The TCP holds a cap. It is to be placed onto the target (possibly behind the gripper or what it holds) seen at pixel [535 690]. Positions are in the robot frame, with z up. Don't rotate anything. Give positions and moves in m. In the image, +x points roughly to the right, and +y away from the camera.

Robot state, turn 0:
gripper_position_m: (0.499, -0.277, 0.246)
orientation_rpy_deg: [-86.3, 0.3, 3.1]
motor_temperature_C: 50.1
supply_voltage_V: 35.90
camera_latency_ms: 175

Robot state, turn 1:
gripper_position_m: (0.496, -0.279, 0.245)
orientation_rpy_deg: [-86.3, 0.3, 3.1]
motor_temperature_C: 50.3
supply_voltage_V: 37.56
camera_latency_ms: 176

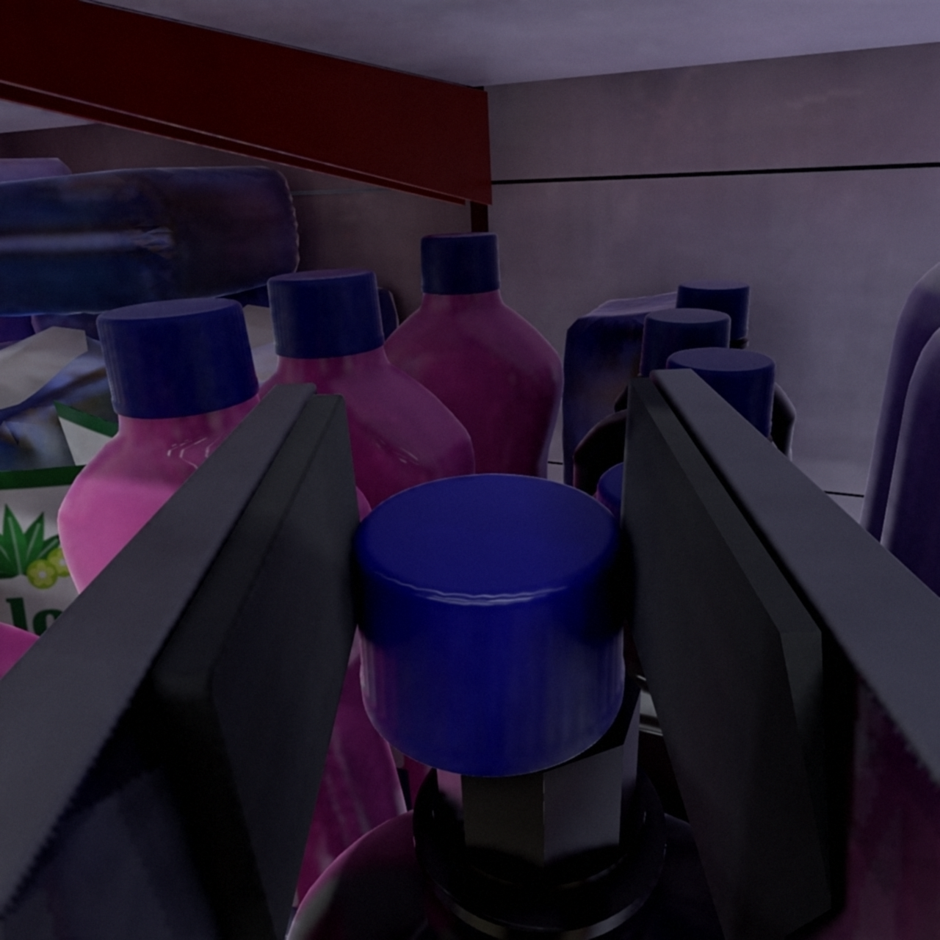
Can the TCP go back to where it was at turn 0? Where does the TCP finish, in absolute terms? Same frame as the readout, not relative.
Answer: (0.499, -0.277, 0.246)
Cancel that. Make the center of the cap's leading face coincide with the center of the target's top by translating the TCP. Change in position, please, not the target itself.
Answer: (0.005, 0.000, -0.002)
